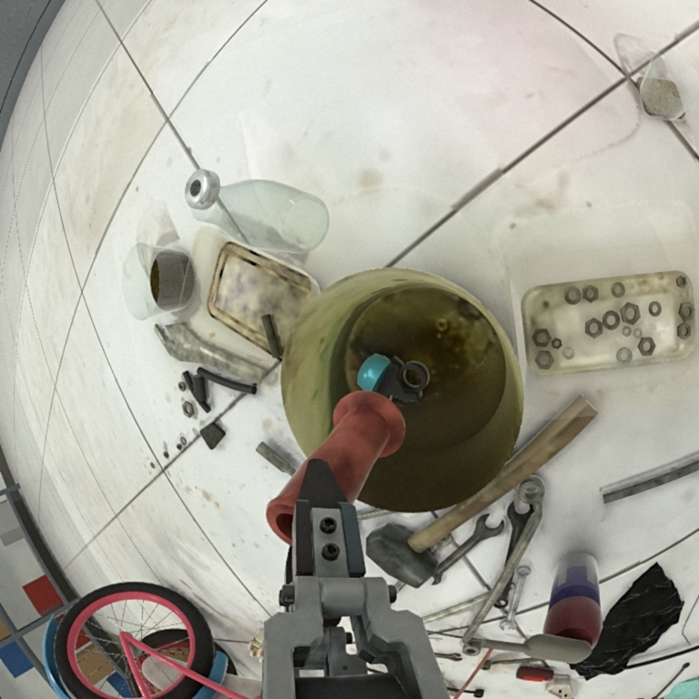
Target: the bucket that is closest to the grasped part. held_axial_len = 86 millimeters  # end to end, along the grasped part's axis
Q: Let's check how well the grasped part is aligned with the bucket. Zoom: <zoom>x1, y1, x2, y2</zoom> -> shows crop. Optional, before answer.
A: <zoom>220, 240, 620, 640</zoom>
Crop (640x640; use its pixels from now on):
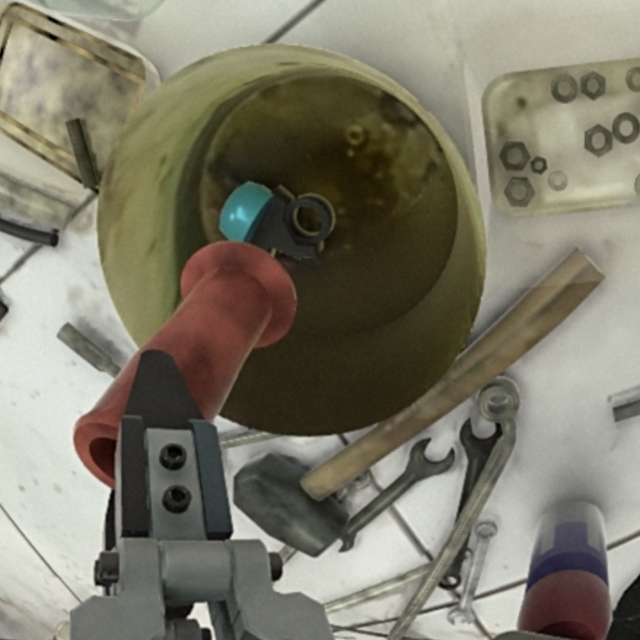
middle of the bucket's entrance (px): [270, 259]
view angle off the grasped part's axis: 36°
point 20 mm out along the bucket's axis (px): [251, 276]
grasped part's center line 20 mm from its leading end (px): [218, 323]
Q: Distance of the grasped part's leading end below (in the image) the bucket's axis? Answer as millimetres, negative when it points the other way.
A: 6
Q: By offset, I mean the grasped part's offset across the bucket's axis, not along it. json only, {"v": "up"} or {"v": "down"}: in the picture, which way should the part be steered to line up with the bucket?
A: {"v": "up"}
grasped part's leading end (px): [239, 294]
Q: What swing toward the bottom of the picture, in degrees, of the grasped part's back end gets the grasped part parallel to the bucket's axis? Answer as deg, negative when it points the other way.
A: -8
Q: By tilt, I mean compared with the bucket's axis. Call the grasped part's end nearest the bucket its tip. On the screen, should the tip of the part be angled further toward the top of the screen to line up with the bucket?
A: No
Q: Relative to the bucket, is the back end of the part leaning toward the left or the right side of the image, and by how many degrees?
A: Toward the right side, 3 degrees
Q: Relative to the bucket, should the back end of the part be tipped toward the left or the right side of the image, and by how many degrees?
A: Toward the left side, 3 degrees
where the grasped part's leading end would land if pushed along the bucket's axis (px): [262, 272]
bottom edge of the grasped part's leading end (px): [241, 342]
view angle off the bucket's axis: 27°
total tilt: 9°
